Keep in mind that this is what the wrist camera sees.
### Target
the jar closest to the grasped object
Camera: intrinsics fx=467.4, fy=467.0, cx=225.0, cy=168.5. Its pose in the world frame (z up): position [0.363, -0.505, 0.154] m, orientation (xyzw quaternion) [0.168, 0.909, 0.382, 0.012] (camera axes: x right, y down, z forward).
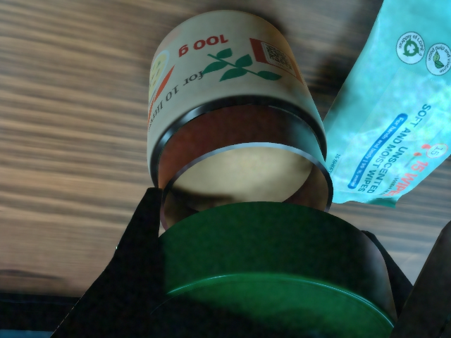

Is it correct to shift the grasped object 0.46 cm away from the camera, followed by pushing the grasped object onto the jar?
Not yet. Swing the grasped object's rear end 8.9 deg right and 5.6 deg away from the camera, pivoting on its leading end. Then make that move, and push it straight on.
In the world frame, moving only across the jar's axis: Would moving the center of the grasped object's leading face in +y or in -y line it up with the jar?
+y
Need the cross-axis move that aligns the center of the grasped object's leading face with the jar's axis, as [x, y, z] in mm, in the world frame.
[1.2, 4.5, 0.0]
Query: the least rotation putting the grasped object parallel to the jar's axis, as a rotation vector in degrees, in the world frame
[-7, -8, 0]
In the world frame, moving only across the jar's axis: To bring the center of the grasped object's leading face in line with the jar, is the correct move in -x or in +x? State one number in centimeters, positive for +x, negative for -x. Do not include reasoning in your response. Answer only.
0.12
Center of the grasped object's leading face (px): (262, 286)
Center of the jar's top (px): (246, 208)
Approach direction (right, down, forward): [-0.11, -0.70, 0.71]
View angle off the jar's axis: 50.1 deg
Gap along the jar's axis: 3.31 cm
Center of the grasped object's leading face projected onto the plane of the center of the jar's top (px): (246, 199)
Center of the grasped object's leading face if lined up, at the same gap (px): (262, 295)
